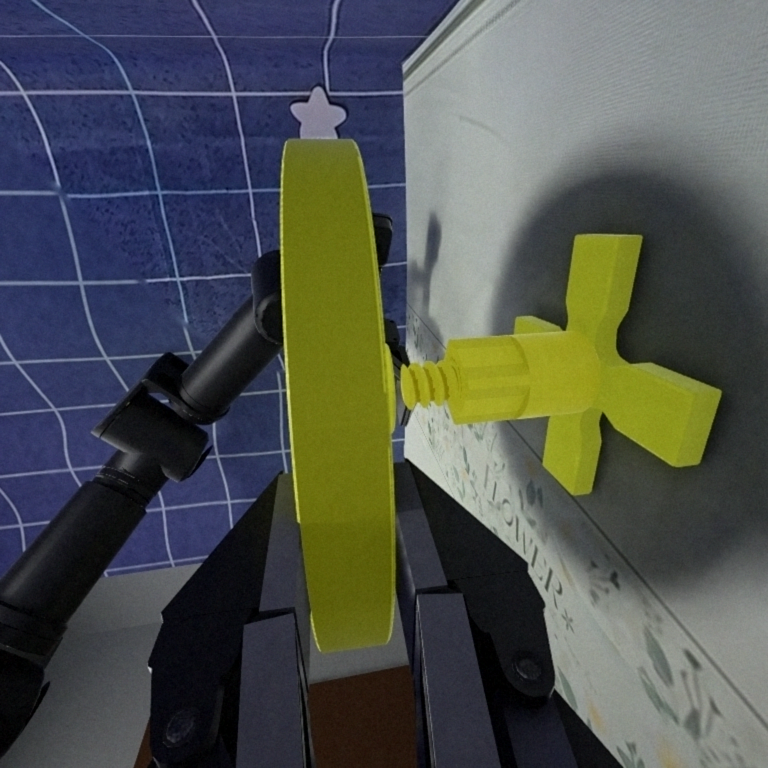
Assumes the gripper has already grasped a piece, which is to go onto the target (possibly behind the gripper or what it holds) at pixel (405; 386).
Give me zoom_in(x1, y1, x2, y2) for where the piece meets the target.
zoom_in(280, 320, 450, 490)
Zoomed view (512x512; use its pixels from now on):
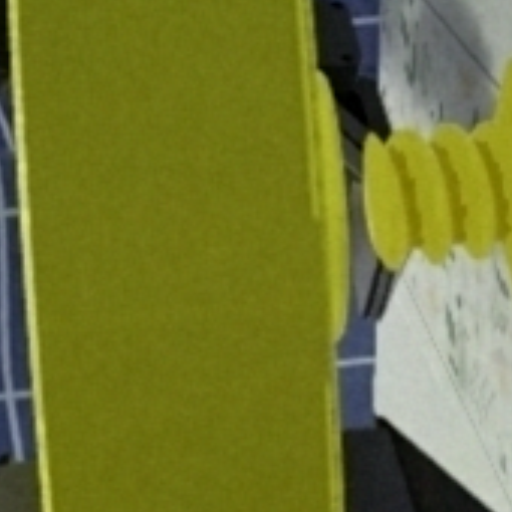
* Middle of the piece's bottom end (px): (327, 206)
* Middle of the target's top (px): (376, 200)
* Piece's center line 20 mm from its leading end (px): (194, 215)
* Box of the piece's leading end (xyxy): [308, 70, 349, 341]
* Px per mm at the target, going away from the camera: 1.3
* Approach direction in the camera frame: [0.98, -0.09, 0.15]
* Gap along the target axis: 8.3 mm
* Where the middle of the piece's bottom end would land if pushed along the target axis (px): (380, 201)

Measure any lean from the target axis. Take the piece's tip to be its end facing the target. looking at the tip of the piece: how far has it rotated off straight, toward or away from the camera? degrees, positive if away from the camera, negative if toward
-1.7°

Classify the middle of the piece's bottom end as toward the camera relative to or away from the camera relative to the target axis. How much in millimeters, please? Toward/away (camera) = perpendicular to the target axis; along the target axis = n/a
Hard to tell from this view: probably between 9.0 mm toward and 1.0 mm away. I'd look again from closer, or from another side.

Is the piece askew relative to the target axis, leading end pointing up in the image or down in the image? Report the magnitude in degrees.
1.2° down
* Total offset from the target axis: 3.0 mm
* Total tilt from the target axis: 2.1°
